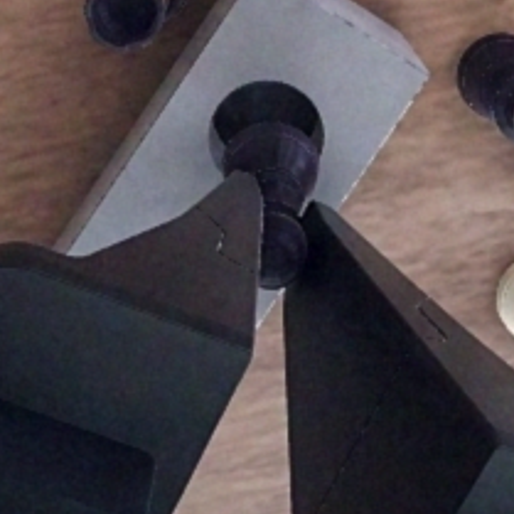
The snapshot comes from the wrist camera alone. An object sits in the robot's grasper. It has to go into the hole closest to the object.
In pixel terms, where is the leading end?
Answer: (270, 165)
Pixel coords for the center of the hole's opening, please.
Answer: (266, 137)
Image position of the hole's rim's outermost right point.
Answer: (324, 133)
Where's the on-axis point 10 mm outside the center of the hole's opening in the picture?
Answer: (267, 156)
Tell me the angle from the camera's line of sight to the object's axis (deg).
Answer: 32.8 degrees
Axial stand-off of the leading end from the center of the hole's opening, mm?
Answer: 3.6 mm
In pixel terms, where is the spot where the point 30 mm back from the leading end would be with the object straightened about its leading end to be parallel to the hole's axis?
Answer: (274, 241)
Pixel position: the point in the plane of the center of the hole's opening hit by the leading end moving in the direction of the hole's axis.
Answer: (270, 158)
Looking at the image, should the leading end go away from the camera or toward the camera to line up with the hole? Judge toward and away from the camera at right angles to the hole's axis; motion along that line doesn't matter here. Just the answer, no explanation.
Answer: toward
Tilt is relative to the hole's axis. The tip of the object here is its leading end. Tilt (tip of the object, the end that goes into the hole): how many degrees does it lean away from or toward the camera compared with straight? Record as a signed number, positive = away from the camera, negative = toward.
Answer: -9.2°
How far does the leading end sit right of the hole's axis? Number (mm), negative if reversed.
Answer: 0.6
